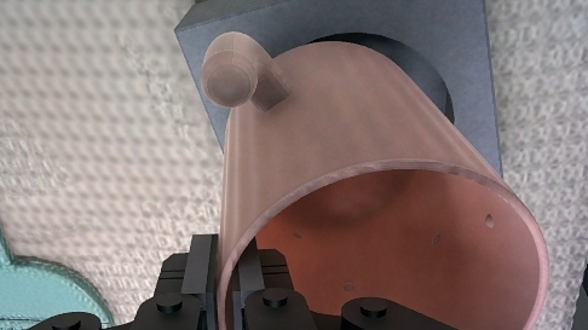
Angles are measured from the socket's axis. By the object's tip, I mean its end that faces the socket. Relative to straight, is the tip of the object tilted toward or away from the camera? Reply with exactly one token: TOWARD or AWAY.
AWAY
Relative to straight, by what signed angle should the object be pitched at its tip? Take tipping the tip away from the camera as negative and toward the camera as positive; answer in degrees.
+4°
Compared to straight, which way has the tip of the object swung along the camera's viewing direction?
Away from the camera
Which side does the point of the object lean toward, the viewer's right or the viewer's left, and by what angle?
The viewer's left, 11°
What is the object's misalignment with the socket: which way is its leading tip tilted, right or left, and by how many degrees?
Left, 11 degrees
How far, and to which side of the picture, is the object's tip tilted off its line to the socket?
11° to the left
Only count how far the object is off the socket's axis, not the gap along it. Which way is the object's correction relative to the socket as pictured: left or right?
Right
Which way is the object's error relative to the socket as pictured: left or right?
Left
